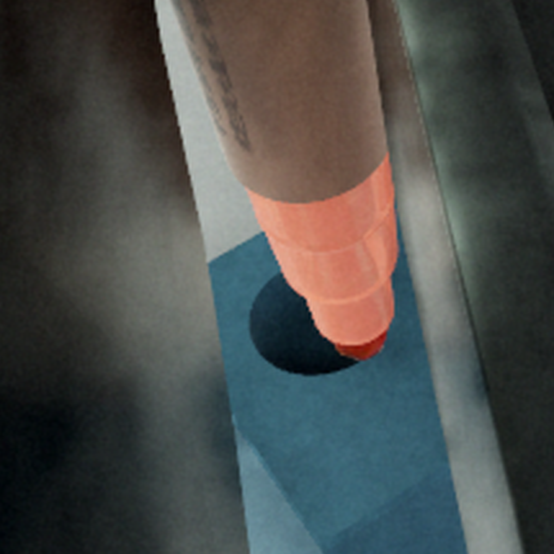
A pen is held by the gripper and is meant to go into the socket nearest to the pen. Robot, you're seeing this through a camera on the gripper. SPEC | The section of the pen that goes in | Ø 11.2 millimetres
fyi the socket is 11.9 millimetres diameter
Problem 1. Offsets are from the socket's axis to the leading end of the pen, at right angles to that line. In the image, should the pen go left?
Yes
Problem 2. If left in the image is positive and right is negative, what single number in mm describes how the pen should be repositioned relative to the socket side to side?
+3 mm
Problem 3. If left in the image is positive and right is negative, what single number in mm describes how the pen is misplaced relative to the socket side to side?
-3 mm
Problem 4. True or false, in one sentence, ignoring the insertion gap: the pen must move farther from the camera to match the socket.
True, it must move farther from the camera.
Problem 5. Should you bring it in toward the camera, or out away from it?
Out away from it
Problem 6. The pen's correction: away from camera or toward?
Away from the camera.
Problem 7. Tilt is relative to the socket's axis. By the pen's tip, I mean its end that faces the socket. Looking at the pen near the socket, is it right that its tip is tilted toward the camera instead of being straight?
No
